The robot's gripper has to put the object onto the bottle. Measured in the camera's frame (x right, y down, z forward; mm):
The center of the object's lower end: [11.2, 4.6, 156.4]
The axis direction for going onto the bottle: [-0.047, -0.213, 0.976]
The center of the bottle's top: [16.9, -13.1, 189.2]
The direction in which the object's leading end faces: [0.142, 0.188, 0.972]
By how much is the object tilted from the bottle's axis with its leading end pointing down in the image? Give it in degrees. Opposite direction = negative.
23
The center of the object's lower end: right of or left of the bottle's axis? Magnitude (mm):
7 mm left
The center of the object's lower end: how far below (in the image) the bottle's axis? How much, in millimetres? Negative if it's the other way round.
10
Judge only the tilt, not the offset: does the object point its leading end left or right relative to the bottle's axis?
Right
